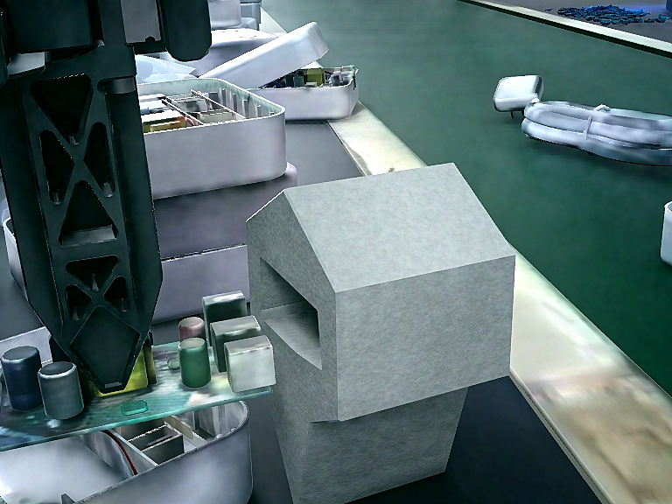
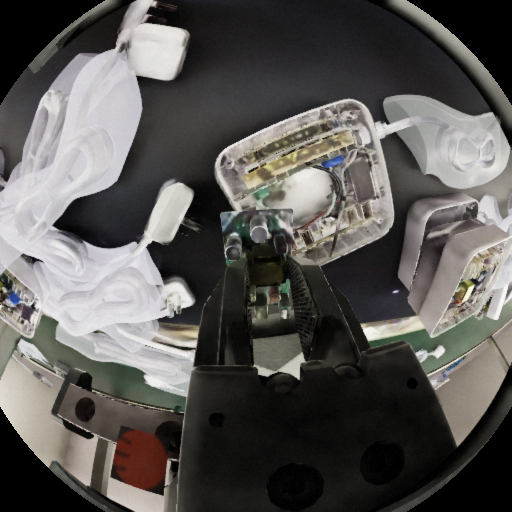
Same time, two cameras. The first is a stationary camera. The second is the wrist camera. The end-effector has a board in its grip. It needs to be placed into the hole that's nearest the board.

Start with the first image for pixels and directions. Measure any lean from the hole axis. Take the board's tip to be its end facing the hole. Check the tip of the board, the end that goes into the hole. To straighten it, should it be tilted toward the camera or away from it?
Away from it

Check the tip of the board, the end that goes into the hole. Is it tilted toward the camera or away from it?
Toward the camera

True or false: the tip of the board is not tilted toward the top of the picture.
True

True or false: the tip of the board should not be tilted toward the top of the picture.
False

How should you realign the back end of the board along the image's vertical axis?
Tilt it down

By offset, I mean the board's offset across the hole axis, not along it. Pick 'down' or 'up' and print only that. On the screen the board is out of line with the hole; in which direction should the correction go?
up

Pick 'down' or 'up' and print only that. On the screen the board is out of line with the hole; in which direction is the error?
down

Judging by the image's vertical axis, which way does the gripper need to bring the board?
Up

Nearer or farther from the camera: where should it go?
farther

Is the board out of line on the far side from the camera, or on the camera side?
On the camera side, 1 mm.

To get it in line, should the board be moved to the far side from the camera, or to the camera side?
To the far side from the camera, 1 mm.
